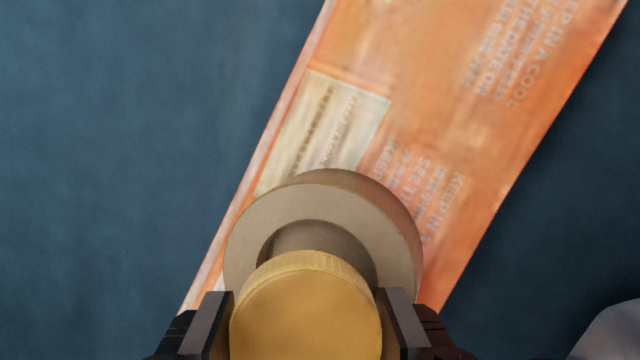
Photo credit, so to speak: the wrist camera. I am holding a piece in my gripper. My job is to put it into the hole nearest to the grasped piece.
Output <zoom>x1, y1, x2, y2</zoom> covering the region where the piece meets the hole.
<zoom>200, 90, 470, 360</zoom>
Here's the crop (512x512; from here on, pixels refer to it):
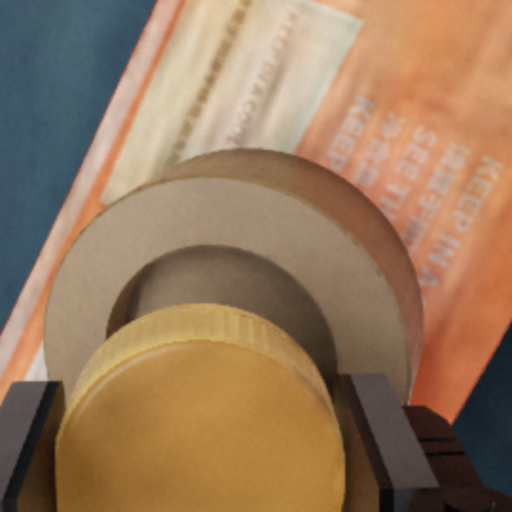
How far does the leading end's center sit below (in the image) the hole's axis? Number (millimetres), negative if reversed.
0
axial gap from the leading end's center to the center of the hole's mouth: 28 mm
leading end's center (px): (200,433)
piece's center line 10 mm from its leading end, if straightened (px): (180,463)
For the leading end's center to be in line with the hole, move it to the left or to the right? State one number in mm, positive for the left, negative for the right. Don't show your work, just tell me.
5
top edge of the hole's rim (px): (217,244)
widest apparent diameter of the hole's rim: 242 px
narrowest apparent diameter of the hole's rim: 217 px
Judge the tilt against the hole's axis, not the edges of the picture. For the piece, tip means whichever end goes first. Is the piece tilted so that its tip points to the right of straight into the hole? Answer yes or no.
no
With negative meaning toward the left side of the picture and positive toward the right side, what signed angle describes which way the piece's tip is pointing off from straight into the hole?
-16°
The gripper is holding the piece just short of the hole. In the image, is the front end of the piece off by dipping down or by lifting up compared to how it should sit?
down
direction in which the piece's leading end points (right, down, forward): [-0.01, -0.13, 0.99]
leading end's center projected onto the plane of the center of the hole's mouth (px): (246,365)
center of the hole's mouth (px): (218,361)
